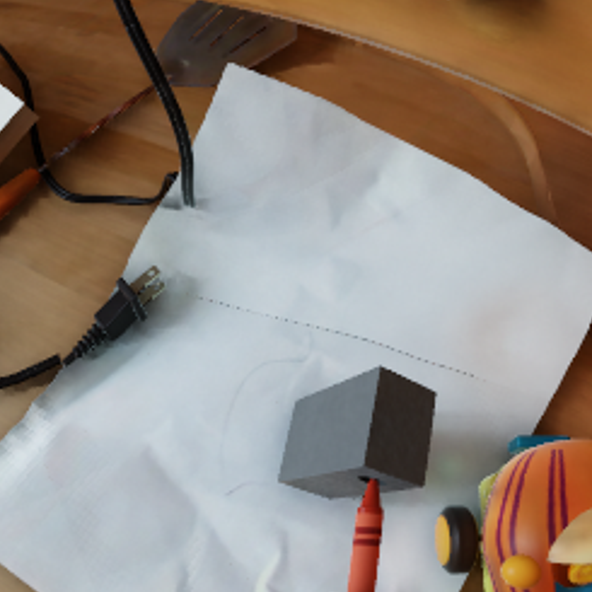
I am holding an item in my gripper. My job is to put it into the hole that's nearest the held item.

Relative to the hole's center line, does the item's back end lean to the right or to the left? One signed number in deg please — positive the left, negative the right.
-4
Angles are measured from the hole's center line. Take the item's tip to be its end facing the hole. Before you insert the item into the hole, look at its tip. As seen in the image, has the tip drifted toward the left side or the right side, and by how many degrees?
The left side, 4 degrees
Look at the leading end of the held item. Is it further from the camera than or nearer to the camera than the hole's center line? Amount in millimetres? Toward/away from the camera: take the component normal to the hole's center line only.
Hard to tell from this view: somewhere between 13 mm nearer and 3 mm further. I'd look again from closer, or from another side.
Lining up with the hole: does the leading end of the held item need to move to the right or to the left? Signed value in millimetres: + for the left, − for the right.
0
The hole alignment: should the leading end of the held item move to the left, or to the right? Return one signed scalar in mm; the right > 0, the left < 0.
0
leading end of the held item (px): x=373, y=479
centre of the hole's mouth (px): x=372, y=481
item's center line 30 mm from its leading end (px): x=364, y=566
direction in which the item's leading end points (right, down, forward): [0.12, -0.93, 0.35]
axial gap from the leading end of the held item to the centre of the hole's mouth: 1 mm
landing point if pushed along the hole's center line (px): x=374, y=475
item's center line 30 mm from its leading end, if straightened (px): x=358, y=565
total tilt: 4 degrees
